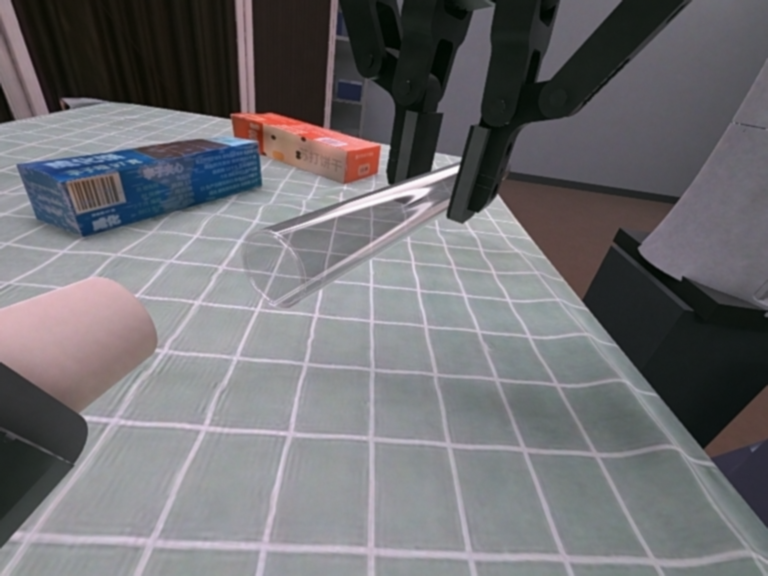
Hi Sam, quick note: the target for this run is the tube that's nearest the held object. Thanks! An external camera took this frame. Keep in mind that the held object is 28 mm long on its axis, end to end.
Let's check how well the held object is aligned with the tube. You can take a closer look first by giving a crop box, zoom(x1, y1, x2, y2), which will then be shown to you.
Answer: zoom(0, 90, 470, 560)
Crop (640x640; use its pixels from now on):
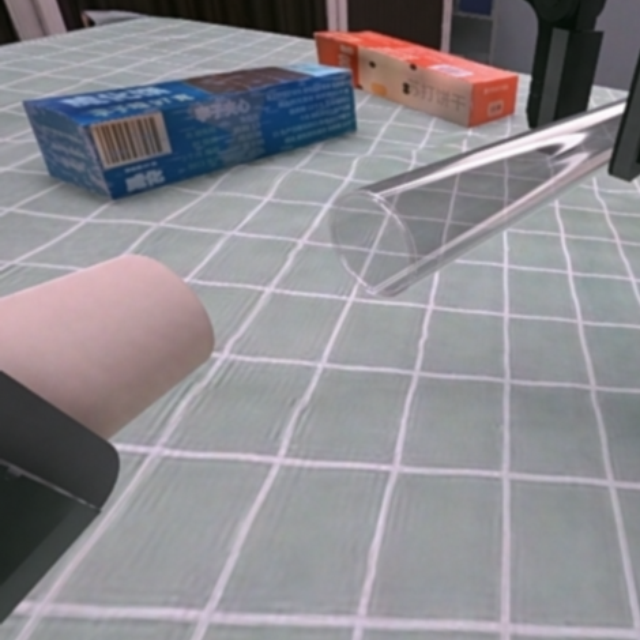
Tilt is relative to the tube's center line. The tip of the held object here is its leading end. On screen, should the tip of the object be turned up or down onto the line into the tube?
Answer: down
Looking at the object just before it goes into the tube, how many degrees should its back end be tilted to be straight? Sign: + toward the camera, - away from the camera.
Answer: -9°
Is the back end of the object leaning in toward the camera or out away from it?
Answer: toward
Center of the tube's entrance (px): [368, 246]
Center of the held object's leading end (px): [165, 310]
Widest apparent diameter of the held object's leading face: 136 px
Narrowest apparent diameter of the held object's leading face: 68 px
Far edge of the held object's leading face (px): [136, 325]
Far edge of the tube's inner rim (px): [340, 258]
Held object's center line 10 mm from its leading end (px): [77, 359]
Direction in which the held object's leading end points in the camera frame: [0.33, -0.44, 0.83]
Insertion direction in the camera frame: [0.51, -0.38, 0.77]
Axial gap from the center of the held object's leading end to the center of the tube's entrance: 31 mm
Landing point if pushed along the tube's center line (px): [360, 228]
